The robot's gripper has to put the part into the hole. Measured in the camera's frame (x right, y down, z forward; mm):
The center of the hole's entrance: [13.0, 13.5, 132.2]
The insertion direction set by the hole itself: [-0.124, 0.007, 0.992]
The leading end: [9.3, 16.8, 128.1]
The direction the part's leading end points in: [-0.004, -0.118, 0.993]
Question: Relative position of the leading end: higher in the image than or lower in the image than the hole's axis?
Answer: Lower

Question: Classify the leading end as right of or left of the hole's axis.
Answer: Left

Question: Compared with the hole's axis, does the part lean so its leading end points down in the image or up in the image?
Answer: Up

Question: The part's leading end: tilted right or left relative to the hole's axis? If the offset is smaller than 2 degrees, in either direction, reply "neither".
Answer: Right
